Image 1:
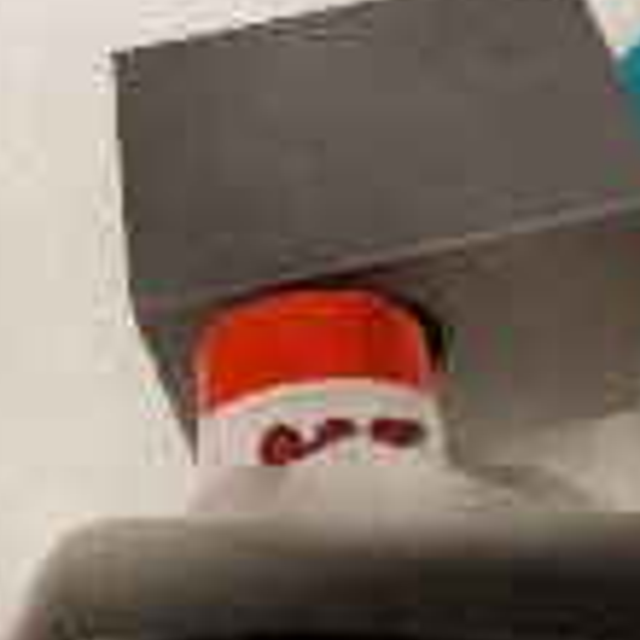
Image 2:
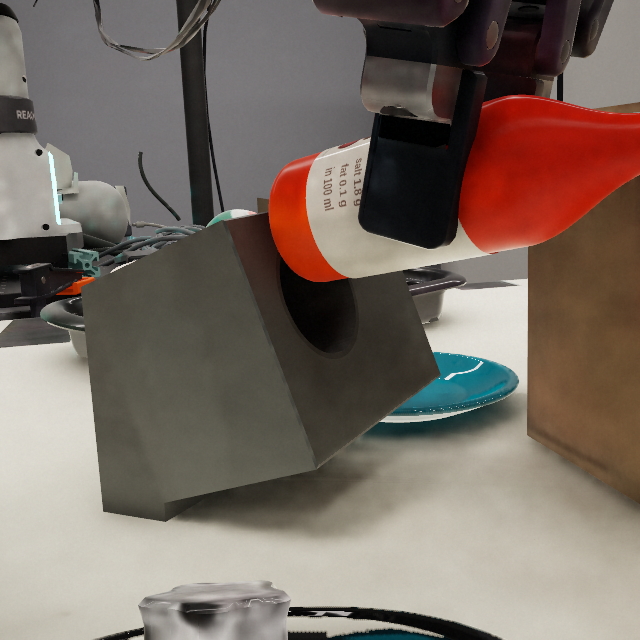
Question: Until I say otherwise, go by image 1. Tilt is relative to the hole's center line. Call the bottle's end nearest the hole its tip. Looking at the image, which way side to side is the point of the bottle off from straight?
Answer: Right
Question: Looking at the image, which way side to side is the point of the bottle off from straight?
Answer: Right
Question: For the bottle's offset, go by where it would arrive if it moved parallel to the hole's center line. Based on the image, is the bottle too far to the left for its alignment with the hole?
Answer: Yes
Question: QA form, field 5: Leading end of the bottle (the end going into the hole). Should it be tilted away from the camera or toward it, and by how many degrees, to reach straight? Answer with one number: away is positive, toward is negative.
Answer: 8.6°
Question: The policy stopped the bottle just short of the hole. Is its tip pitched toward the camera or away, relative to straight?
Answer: Its tip is pitched toward the camera.
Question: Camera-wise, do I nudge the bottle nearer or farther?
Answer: farther
